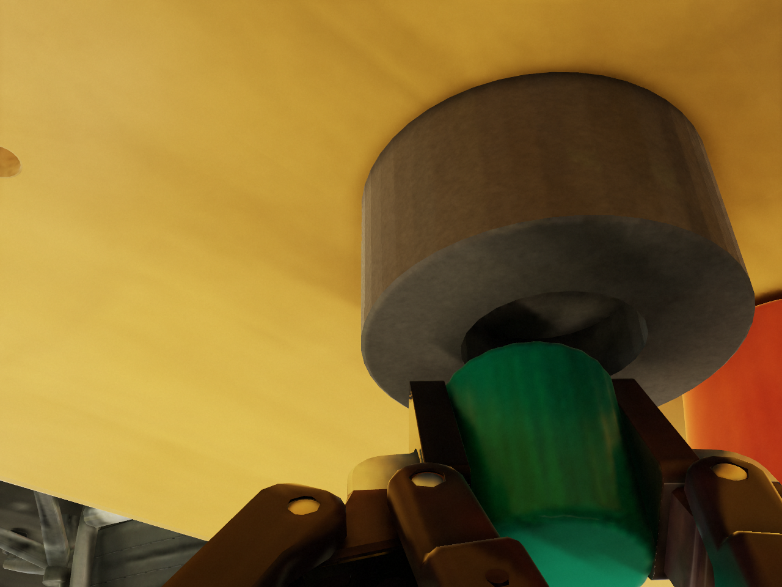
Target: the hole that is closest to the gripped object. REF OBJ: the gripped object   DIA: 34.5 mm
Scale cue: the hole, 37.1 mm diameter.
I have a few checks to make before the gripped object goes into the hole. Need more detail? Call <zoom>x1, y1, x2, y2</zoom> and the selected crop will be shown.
<zoom>230, 147, 670, 587</zoom>
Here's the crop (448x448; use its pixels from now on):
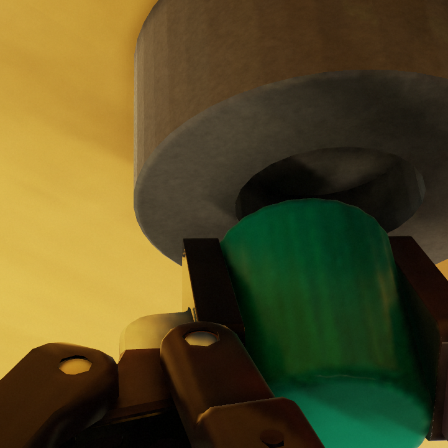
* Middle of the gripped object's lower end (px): (300, 257)
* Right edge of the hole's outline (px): (425, 190)
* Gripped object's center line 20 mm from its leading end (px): (315, 341)
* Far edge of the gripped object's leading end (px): (310, 312)
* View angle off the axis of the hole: 58°
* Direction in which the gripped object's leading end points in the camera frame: [-0.01, -0.65, 0.76]
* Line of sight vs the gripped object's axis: 48°
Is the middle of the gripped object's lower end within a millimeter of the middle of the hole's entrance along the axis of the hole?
No
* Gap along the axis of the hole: 9.7 mm
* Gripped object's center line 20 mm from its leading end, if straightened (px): (312, 354)
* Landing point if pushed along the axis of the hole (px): (295, 215)
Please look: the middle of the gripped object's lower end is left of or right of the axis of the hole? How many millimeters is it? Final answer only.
7.0 mm left
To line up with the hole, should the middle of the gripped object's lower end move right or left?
Right
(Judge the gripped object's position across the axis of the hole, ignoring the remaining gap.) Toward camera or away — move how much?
3.0 mm toward the camera.
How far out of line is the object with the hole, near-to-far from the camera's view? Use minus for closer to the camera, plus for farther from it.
+3.0 mm
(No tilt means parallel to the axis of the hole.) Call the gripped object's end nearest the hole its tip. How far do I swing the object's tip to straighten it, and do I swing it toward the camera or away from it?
13°, toward the camera
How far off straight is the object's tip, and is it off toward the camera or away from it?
13°, away from the camera
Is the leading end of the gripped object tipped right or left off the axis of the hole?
Left
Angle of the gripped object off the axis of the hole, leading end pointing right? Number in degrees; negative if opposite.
-2
